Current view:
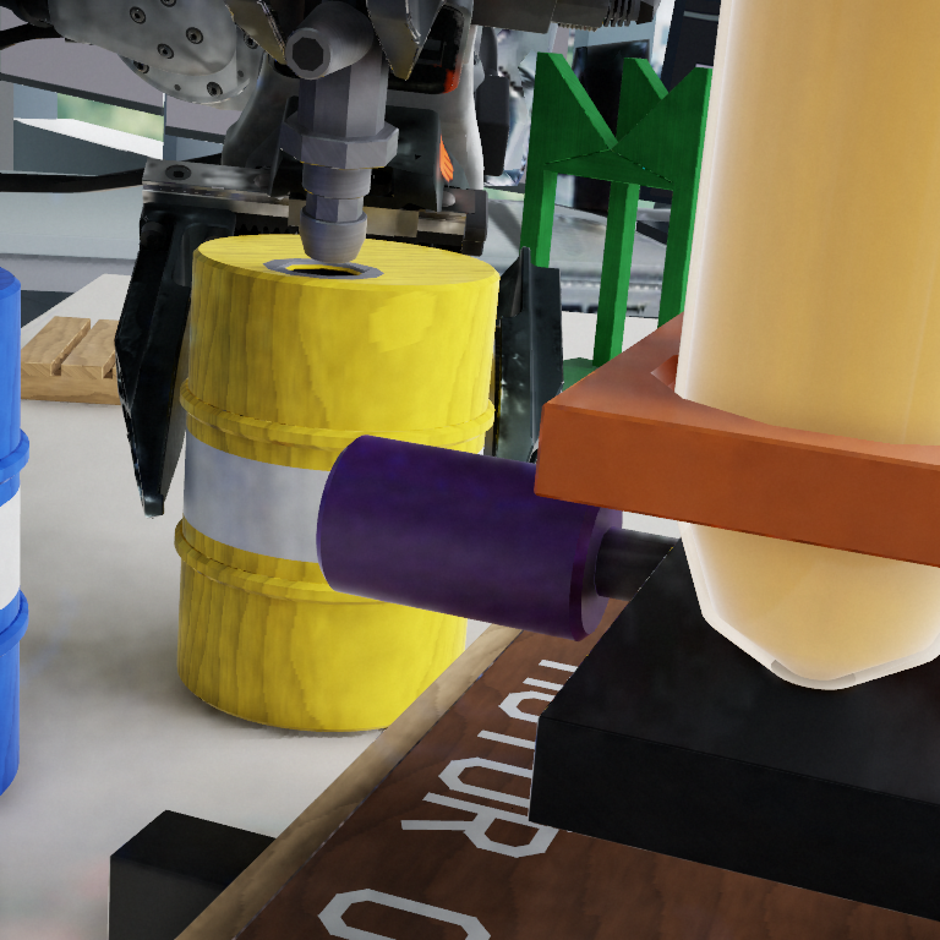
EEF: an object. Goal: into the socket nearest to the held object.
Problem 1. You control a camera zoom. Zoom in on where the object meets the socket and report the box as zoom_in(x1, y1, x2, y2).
zoom_in(190, 40, 520, 370)
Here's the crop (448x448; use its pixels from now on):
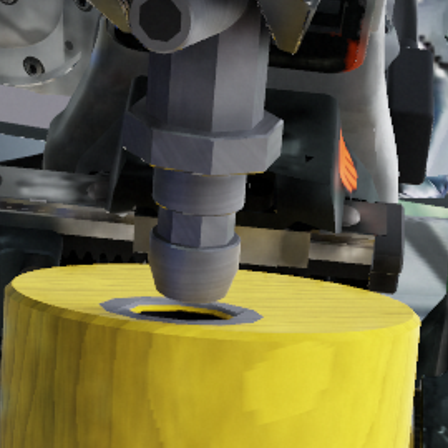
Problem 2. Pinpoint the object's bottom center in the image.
(191, 291)
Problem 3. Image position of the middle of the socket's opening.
(181, 311)
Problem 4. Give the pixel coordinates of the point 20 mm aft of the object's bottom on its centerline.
(202, 145)
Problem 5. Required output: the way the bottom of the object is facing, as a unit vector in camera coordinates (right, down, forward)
[-0.11, 0.88, 0.46]
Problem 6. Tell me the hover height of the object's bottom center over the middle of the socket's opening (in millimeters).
4.0
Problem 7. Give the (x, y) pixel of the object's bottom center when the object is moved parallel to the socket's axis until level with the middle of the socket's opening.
(189, 321)
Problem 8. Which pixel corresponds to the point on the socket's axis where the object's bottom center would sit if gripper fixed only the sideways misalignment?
(183, 281)
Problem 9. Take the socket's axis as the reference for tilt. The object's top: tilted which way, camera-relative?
Toward the camera.
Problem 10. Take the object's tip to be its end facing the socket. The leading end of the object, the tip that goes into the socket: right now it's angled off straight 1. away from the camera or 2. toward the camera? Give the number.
1
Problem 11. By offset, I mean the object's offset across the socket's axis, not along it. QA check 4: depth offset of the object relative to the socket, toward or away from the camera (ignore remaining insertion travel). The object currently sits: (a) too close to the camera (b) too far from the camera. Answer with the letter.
a
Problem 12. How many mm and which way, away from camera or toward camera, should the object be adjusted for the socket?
8.4 mm away from the camera.
